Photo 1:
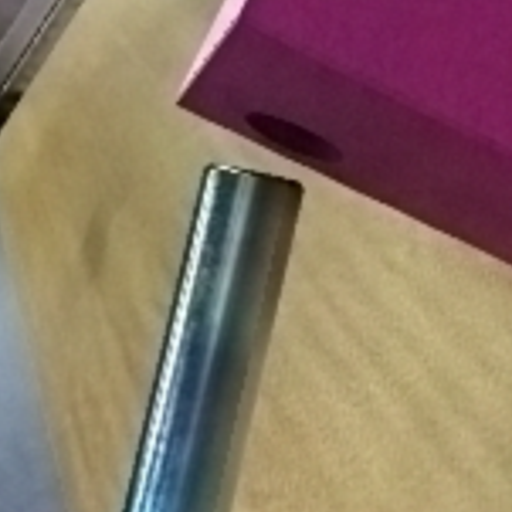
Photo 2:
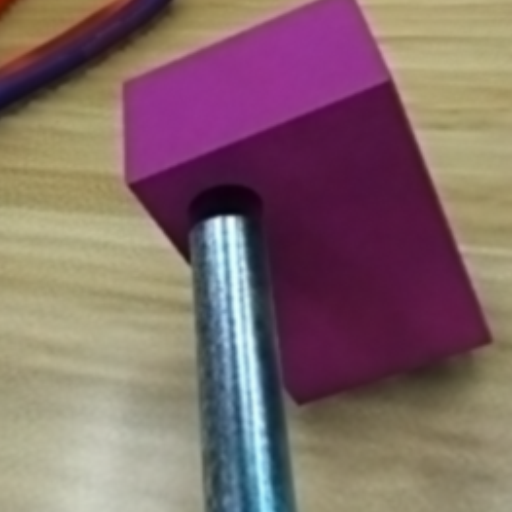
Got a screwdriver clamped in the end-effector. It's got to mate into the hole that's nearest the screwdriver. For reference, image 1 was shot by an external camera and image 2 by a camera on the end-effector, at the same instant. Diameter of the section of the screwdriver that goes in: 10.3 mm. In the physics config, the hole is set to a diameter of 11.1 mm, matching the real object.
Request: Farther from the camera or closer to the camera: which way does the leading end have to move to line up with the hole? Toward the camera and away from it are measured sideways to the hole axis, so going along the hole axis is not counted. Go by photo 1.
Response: farther
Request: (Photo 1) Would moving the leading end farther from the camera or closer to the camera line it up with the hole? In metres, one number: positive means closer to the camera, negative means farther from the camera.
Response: -0.0007
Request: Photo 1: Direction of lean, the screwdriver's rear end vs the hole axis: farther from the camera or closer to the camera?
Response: farther
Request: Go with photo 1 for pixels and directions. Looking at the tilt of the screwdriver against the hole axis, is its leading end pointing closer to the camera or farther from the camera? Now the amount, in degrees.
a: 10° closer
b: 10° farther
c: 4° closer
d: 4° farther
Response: a
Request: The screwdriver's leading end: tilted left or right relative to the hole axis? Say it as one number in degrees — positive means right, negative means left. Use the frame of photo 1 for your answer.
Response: -12
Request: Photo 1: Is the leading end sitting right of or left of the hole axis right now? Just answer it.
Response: left
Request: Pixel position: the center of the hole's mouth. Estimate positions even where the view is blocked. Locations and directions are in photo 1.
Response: (294, 138)
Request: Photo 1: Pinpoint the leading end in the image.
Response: (255, 173)
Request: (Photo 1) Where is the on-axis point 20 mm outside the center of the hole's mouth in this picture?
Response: (211, 315)
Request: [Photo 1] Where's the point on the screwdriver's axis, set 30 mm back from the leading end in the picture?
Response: (188, 467)
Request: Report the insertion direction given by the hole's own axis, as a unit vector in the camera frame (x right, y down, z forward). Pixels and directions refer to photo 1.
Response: [0.35, -0.88, 0.34]
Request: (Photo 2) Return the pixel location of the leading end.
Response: (227, 229)
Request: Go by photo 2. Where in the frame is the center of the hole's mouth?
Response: (225, 211)
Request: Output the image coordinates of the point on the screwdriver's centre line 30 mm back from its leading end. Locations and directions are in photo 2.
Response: (247, 472)
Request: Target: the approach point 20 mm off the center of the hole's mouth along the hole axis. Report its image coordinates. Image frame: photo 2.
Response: (244, 332)
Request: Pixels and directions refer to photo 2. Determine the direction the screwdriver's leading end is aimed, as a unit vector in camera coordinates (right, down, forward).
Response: [-0.06, -0.80, 0.59]
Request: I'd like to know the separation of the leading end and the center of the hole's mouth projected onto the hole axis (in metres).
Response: 0.0052 m
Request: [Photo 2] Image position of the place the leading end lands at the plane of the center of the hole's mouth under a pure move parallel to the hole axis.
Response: (222, 201)
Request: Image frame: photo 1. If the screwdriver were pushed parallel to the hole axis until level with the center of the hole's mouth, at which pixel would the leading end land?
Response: (277, 128)
